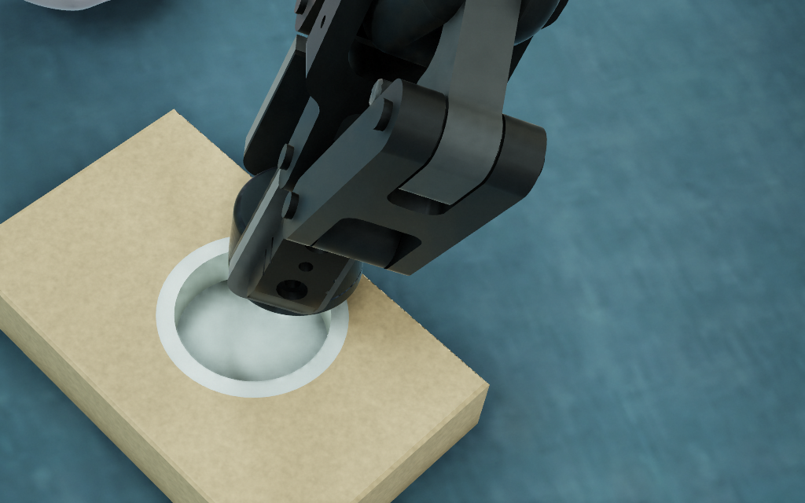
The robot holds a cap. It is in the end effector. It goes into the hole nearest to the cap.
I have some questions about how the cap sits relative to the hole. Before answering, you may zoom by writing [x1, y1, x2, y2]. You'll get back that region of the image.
[140, 143, 500, 503]
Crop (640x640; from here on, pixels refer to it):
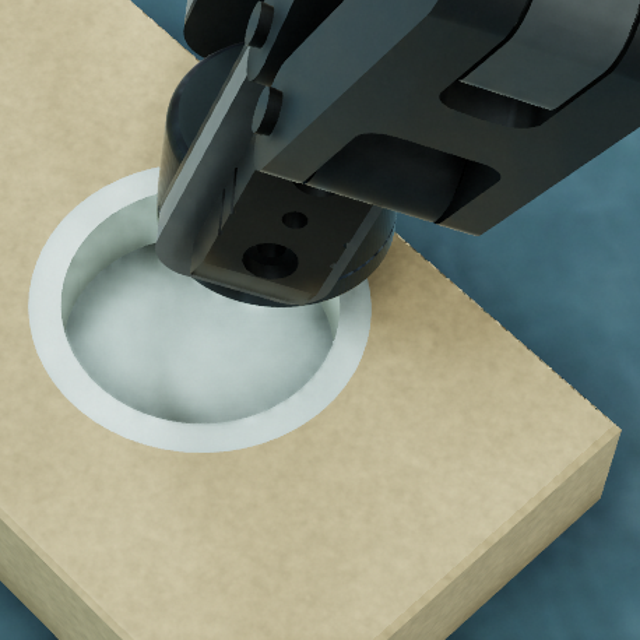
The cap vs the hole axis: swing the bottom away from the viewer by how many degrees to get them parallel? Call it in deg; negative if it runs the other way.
6.2
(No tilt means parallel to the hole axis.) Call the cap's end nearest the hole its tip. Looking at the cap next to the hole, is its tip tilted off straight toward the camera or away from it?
Its tip is tilted off toward the camera.
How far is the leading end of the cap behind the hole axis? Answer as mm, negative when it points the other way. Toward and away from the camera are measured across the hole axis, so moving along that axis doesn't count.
12.0
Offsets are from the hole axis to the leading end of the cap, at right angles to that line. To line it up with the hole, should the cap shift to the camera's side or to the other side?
the camera's side
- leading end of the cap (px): [276, 216]
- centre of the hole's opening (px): [201, 302]
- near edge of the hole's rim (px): [192, 423]
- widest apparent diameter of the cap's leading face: 239 px
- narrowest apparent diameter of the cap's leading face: 181 px
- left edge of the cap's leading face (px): [156, 208]
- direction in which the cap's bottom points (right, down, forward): [-0.11, 0.65, 0.75]
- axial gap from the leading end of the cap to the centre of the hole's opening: 2.9 mm
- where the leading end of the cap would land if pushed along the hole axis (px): [275, 228]
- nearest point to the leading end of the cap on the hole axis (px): [201, 290]
